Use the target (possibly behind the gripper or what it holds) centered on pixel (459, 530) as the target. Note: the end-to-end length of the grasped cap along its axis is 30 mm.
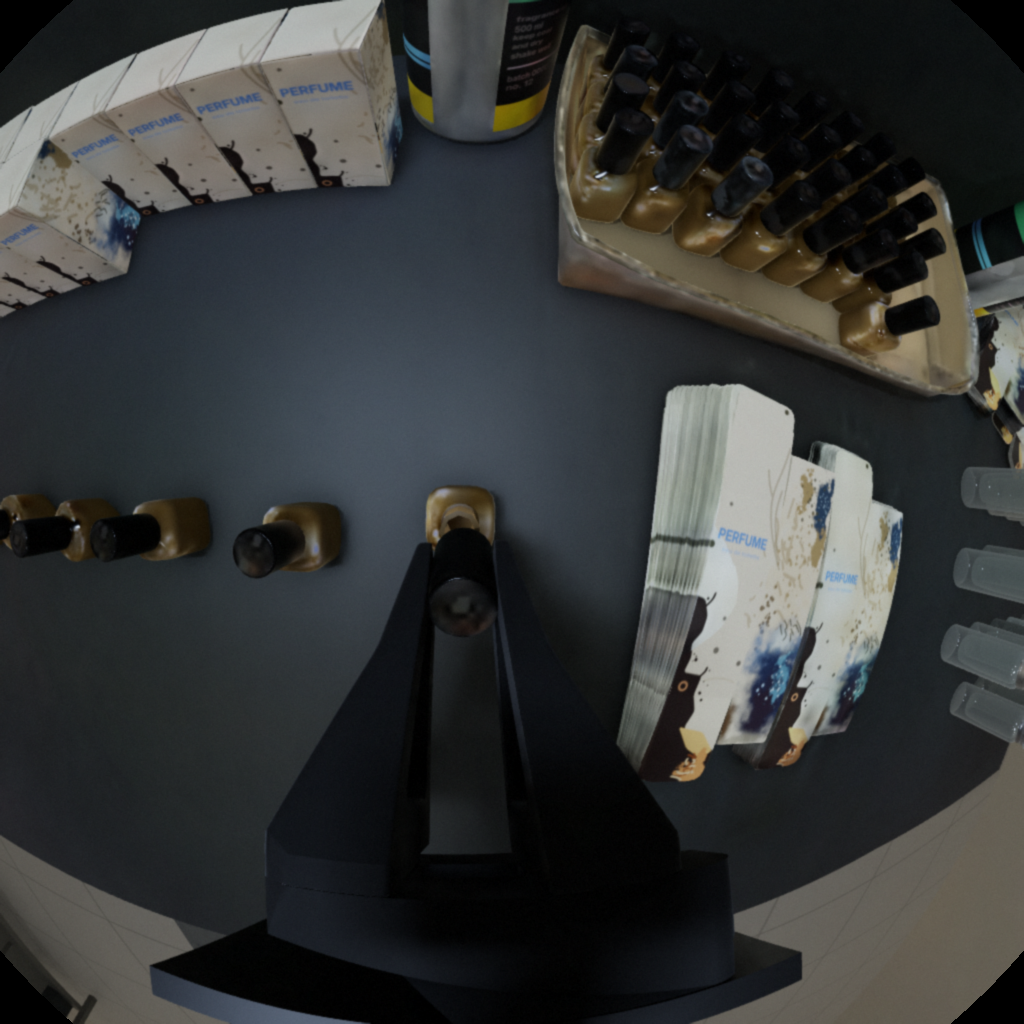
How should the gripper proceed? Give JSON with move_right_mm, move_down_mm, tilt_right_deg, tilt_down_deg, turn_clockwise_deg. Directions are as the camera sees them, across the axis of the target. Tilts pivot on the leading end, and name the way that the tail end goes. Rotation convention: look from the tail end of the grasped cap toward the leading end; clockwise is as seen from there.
{"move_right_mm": -1.3, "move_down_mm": -5.1, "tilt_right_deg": 0, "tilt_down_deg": -14, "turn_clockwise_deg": 0}
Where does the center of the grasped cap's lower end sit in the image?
[463, 553]
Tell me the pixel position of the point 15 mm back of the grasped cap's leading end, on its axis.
[463, 578]
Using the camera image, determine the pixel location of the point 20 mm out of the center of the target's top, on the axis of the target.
[458, 539]
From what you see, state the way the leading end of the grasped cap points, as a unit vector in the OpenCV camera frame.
[-0.09, -0.31, 0.95]
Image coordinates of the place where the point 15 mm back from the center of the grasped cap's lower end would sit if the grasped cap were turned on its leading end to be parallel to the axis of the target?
[463, 563]
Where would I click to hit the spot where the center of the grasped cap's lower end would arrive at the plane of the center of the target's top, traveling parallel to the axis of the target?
[463, 547]
